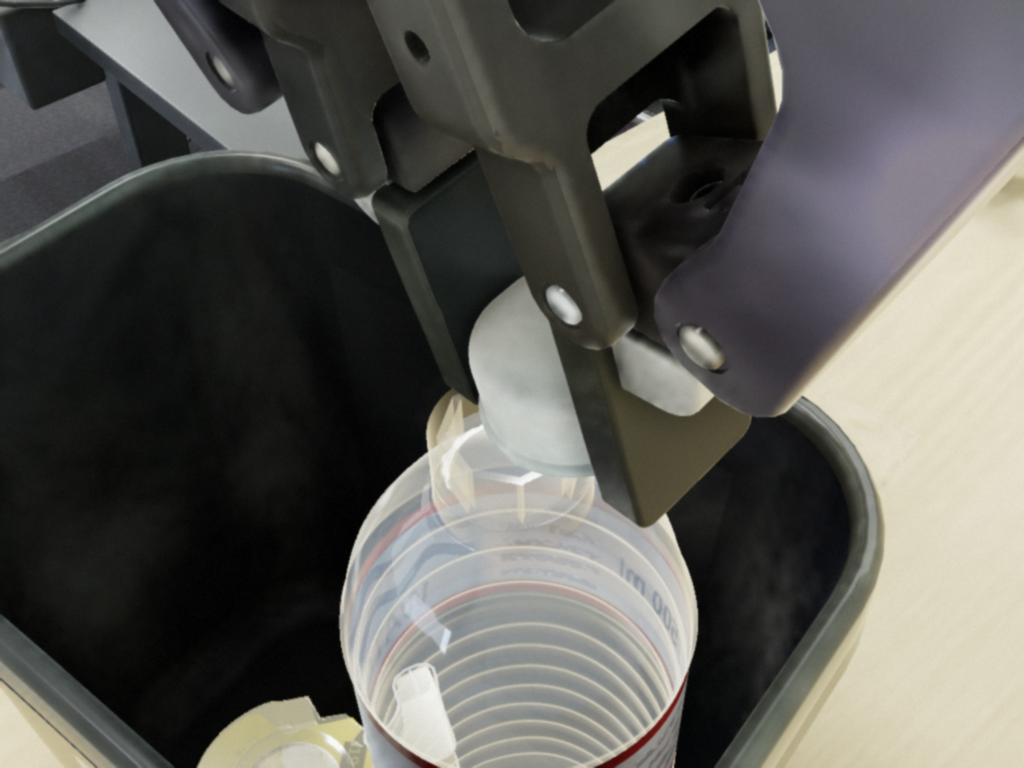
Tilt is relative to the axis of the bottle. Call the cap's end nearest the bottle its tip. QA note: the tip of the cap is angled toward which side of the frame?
Right
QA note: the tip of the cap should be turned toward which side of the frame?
Left
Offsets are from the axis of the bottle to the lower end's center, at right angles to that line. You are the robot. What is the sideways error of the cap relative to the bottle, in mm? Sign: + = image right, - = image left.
+11 mm
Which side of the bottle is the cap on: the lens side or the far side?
the lens side
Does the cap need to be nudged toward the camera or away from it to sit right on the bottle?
Away from it
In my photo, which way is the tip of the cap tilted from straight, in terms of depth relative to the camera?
Away from the camera
